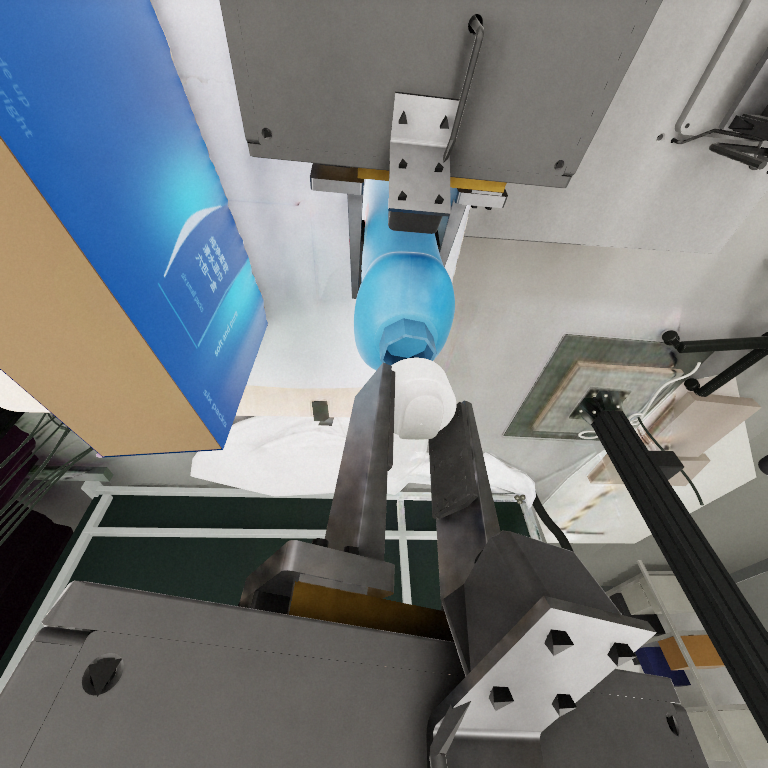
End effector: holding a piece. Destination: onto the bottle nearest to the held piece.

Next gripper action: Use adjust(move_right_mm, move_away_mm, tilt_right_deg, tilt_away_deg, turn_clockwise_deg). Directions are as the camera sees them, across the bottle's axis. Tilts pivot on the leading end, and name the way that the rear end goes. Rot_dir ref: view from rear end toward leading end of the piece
adjust(-0.4, -5.7, -3, 10, 0)
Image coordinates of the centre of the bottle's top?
(408, 356)
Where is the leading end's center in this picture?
(412, 387)
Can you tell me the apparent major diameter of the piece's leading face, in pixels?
70 px
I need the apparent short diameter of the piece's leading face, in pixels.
56 px
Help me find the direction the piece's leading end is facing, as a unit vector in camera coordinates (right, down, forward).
[-0.07, -0.58, 0.81]
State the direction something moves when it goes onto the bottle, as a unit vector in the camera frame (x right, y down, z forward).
[-0.03, -0.71, 0.70]
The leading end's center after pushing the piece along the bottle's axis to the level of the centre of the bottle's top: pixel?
(410, 365)
